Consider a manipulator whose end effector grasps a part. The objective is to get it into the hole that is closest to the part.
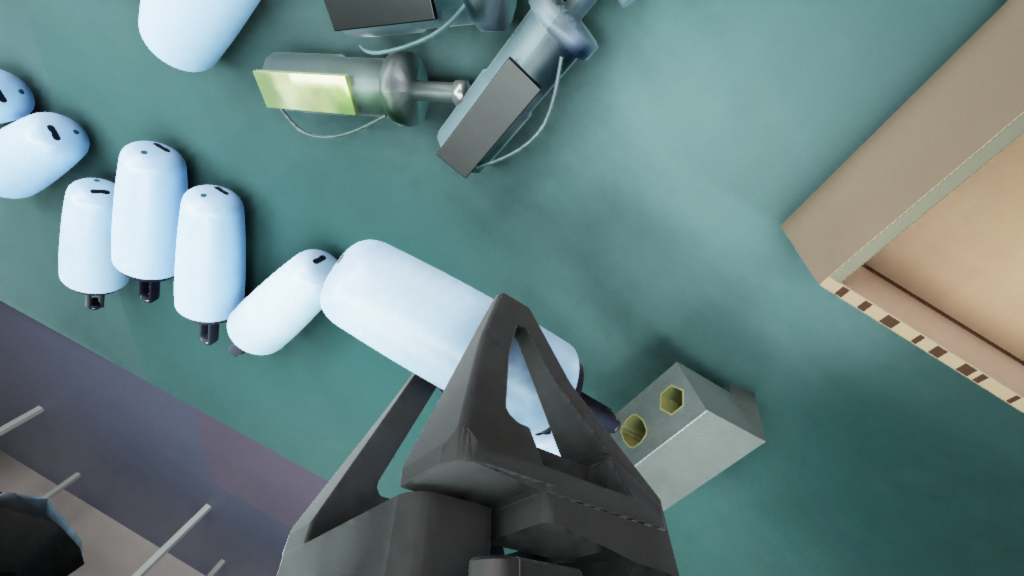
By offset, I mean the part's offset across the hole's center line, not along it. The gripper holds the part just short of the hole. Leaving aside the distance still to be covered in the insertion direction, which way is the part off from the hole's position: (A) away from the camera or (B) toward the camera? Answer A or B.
B
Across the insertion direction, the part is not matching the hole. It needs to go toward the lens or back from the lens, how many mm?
Back from the lens, 1.9 mm.
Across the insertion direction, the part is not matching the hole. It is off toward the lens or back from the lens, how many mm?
Toward the lens, 1.9 mm.
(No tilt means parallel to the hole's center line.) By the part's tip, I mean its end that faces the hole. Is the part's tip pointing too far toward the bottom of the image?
Yes
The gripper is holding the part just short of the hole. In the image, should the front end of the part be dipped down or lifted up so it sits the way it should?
up
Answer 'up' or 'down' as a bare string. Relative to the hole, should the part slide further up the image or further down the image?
up
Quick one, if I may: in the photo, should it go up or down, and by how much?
Up, 1.6 mm
